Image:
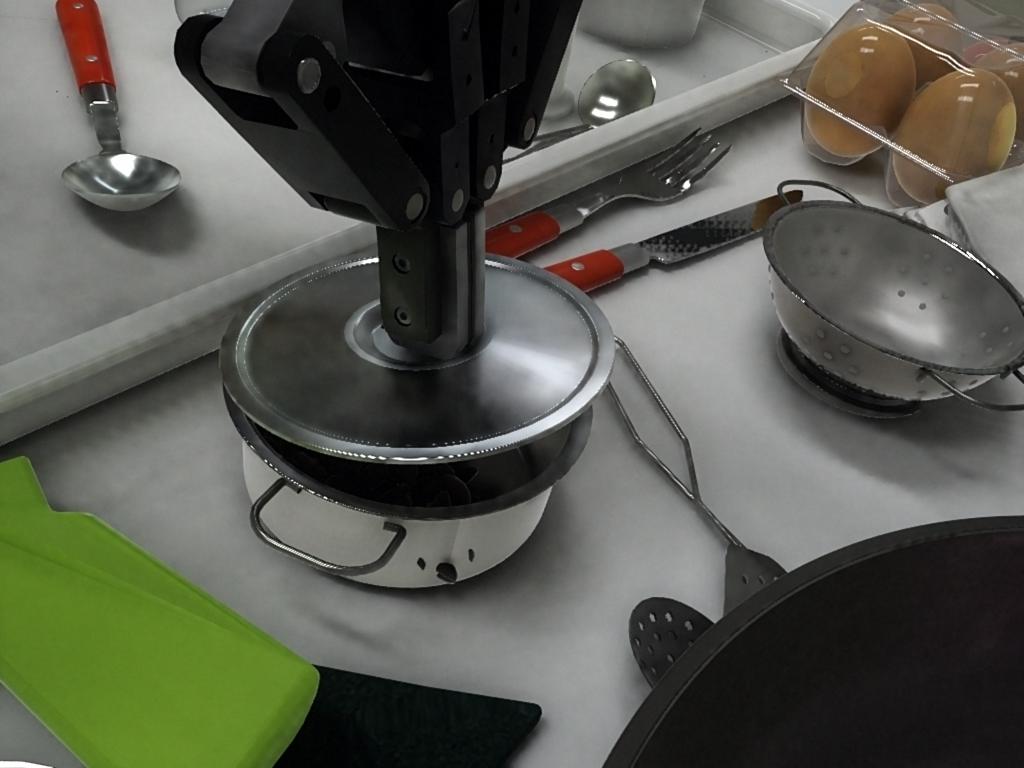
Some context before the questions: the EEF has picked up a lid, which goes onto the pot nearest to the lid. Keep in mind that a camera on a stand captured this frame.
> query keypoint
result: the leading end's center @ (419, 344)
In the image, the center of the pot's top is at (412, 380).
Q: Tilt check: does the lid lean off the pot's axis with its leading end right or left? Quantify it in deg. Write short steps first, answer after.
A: Leading end at (419, 344)
10 mm back along its center line: (418, 311)
If it were straight, that would be at (424, 314)
The difference has a component of 6.3 px left
At about 4.0 px/mm, that's 6.3 / 4.0 = 1.6 mm
Its back end leans asin(1.6 / 10) = 9° that way, so its leading end points right
So: 9° right
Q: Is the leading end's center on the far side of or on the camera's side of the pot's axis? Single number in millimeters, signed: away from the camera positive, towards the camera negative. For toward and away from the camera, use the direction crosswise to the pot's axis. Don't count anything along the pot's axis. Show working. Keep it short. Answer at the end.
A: Leading end at (419, 344), pot at (412, 380)
Gap along the axis ≈ 18.3 mm
Pushed straight on, it lands at (411, 397)
Its miss has a component of 16.8 px towards the camera
Scale that way ≈ 2.45 px/mm
Offset = 16.8 / 2.45 = 6.9 mm
So: -6.9
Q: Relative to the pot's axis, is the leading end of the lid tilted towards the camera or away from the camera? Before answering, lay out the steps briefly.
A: Leading end at (419, 344)
10 mm back along its center line: (418, 311)
If it were straight, that would be at (424, 314)
The difference has a component of 2.5 px away from the camera
At about 2.42 px/mm, that's 2.5 / 2.42 = 1.0 mm
Its back end leans asin(1.0 / 10) = 6° that way, so its leading end points towards the camera
So: Towards
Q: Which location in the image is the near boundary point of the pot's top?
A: (390, 517)
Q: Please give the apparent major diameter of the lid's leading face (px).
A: 396
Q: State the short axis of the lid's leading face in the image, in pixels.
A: 213
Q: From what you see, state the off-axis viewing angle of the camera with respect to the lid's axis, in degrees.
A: 58
